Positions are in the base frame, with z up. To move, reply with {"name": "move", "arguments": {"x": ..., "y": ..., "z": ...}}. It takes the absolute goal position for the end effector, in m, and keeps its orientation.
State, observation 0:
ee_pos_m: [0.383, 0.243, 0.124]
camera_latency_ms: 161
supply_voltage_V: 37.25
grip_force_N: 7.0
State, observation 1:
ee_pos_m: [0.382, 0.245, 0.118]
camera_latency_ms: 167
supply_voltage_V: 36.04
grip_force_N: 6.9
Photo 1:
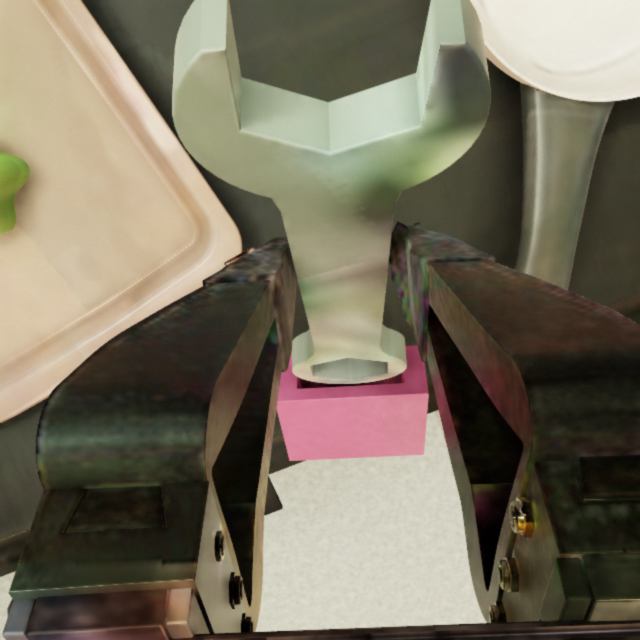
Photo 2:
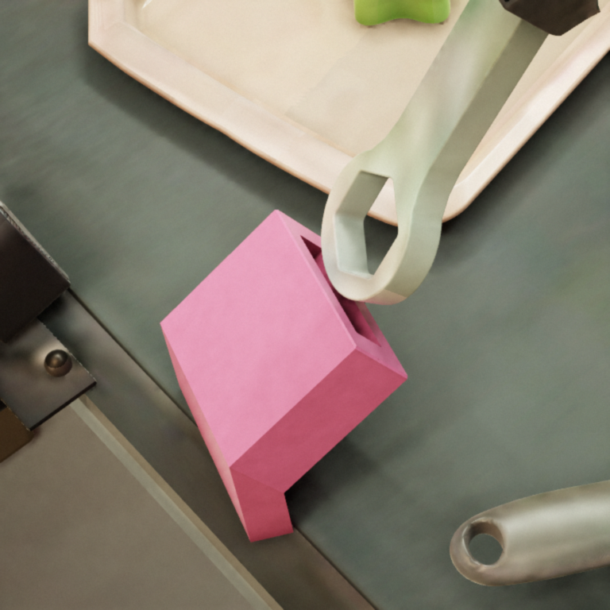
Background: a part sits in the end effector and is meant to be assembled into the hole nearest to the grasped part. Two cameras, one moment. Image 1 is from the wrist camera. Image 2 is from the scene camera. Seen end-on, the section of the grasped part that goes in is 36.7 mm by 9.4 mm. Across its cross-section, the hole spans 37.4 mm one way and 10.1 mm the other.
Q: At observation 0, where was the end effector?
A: [0.383, 0.243, 0.124]

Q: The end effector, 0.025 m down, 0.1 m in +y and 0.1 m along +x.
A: {"name": "move", "arguments": {"x": 0.482, "y": 0.345, "z": 0.093}}
